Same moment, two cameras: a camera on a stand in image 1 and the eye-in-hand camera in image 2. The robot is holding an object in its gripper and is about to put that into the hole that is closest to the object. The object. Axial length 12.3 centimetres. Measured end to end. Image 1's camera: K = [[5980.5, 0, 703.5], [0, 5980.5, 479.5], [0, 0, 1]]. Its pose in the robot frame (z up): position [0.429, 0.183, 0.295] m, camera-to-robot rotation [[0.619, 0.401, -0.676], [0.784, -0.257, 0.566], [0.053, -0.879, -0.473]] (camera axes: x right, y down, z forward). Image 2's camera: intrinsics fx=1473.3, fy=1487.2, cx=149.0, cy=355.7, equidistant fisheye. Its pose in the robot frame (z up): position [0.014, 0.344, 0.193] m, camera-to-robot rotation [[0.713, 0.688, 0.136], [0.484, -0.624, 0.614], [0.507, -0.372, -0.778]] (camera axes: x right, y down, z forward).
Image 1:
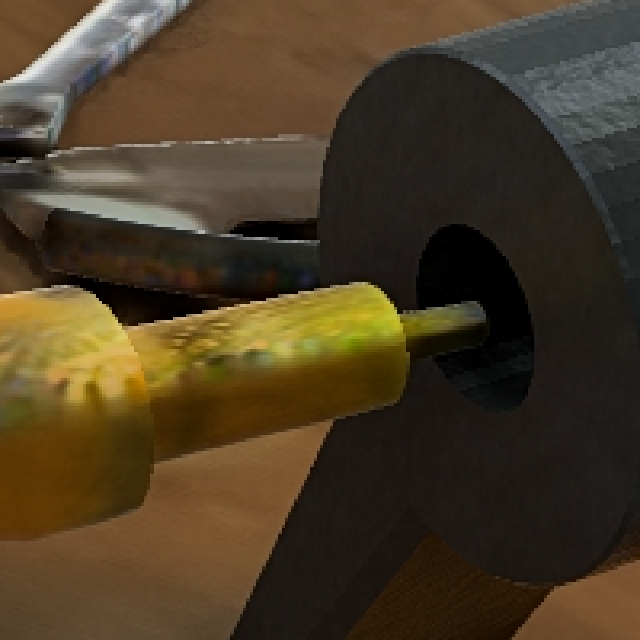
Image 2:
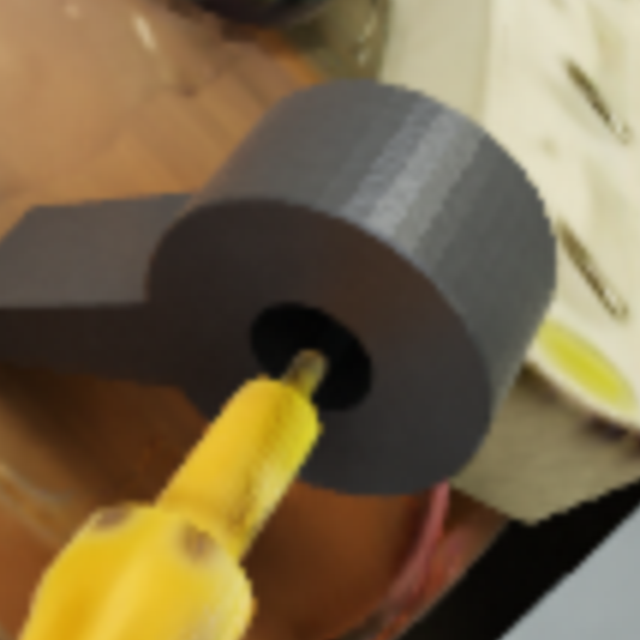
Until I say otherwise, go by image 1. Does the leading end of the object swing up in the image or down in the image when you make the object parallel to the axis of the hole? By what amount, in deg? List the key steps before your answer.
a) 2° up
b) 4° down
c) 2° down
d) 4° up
Leading end at (475, 323)
30 mm back along its center line: (189, 383)
If it were straight, that would be at (192, 408)
The difference has a component of 24.9 px up in the image
At about 11.74 px/mm, that's 24.9 / 11.74 = 2.1 mm
Its rear end leans asin(2.1 / 30) = 4° that way, so its leading end points down in the image
So: d
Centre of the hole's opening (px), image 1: (475, 320)
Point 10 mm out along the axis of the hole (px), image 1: (382, 348)
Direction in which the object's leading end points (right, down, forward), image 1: [0.79, -0.19, 0.58]
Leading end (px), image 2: (312, 362)
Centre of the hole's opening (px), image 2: (310, 358)
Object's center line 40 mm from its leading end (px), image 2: (171, 576)
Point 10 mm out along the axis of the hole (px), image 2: (276, 409)
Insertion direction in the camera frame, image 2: [0.48, -0.62, 0.61]
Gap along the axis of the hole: 0.3 mm
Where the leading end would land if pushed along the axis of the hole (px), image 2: (313, 361)
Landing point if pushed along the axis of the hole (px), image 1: (478, 322)
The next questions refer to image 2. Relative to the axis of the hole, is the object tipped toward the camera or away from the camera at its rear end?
Toward
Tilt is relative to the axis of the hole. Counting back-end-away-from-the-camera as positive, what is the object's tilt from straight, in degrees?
-4 degrees
